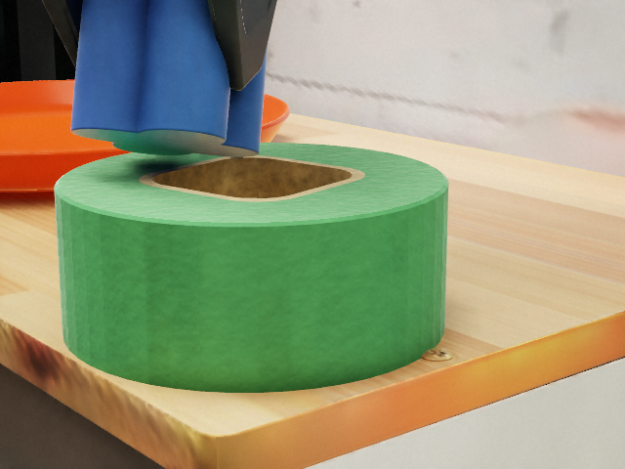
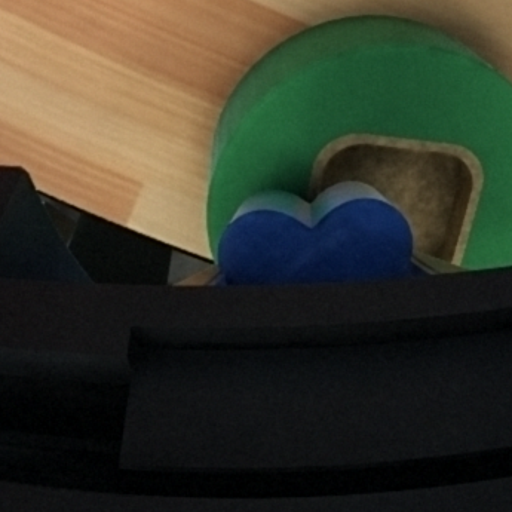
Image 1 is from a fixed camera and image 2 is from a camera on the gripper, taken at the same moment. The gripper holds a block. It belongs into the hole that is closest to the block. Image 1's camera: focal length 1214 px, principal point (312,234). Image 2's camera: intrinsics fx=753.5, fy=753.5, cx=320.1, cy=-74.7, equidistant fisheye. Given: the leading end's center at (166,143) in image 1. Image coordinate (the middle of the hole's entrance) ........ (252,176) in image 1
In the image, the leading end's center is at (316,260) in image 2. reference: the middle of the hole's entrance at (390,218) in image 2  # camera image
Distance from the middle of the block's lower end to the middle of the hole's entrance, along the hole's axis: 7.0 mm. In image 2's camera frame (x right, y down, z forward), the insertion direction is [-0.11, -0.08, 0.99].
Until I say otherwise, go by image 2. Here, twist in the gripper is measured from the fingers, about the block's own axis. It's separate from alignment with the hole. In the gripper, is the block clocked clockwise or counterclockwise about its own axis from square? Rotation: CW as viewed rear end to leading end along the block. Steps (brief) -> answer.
Across its leading end, its midline runs from (238,267) to (393,250)
Square in the fingers, that would run from (238,262) to (393,255)
So it's rolled about 3° counterclockwise
So: Counterclockwise
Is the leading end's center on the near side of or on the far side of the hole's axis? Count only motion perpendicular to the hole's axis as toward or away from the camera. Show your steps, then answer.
Image 2: leading end at (316,260), hole at (390,218)
Image 1: leading end at (166,143), hole at (252,176)
Let g be the gap along the axis, d the offset away from image 2's camera, and s the offset to the right in image 2
s ≈ -19.8 mm
In image 2 it looks 2.3 mm out along the axis: 0.48 g + 0.87 d + 0.1 s = 2.3
In image 1 it looks 7.7 mm out along the axis: 0.98 g - 0.2 d - 0.05 s = 7.7
Solving: g = 7.1 mm, d = 1.0 mm
So: Far side
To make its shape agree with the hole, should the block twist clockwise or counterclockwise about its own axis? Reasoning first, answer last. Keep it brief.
Across its leading end, its midline runs from (238,267) to (393,250)
Matched to the hole, that would run from (239,246) to (392,270)
So it's rolled about 16° counterclockwise
So: Clockwise
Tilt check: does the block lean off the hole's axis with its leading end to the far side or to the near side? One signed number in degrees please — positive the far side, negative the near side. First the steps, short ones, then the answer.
Leading end at (316,260)
20 mm back along its center line: (317,277)
If it were straight, that would be at (325,305)
The difference has a component of 26.3 px to the near side
At about 3.92 px/mm, that's 26.3 / 3.92 = 6.7 mm
Its rear end leans asin(6.7 / 20) = 20° that way, so its leading end points to the far side
So: 20
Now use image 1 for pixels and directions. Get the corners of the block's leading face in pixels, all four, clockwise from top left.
(54,128), (202,130), (271,158), (136,155)
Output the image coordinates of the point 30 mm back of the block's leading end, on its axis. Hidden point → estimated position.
(178,14)
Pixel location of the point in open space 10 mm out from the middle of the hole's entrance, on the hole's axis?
(252,132)
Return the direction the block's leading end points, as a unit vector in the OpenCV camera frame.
[-0.08, 0.99, -0.08]
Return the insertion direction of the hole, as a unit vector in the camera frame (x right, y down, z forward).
[0.00, 0.97, 0.25]
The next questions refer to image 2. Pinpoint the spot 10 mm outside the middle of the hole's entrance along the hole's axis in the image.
(398,237)
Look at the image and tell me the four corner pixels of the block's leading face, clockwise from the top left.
(230,192), (384,176), (401,322), (247,338)
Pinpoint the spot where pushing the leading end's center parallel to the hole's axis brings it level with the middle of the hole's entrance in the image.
(313,246)
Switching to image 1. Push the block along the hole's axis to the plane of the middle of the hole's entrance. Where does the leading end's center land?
(167,174)
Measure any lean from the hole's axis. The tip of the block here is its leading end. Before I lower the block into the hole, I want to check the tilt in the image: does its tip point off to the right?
No
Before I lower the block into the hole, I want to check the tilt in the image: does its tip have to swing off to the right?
Yes
